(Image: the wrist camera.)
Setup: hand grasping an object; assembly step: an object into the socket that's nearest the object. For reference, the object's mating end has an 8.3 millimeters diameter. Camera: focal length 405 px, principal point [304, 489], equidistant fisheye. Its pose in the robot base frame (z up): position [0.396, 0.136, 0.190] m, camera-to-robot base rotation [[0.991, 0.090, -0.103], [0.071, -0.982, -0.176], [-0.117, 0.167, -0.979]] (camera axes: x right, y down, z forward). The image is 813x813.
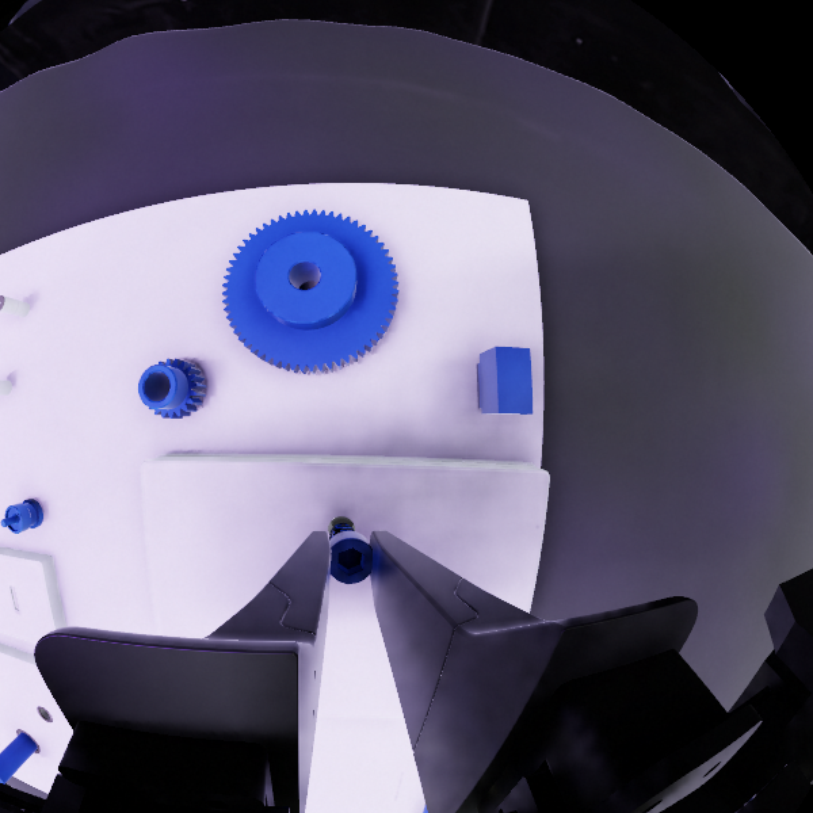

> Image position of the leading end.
[342, 534]
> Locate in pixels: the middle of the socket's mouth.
[341, 529]
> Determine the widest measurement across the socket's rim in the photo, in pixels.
26 px
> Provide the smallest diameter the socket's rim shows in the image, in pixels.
25 px
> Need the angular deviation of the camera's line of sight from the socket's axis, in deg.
15°
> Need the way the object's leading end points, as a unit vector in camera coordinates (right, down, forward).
[0.02, -0.14, 0.99]
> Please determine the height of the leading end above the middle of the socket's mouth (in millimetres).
5.8 mm
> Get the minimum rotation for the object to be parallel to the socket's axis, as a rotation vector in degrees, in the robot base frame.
[2, -5, 0]
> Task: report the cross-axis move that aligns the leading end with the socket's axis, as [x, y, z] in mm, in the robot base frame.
[-0.4, 0.1, 0.0]
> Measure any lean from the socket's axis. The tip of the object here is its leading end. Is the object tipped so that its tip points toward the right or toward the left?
Its tip points toward the left.
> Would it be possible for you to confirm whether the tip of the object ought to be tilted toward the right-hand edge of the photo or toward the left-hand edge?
It ought to be tilted toward the right-hand edge.
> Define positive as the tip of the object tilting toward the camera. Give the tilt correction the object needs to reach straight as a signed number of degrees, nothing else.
2
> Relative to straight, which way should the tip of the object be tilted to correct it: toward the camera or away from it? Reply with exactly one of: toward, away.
toward
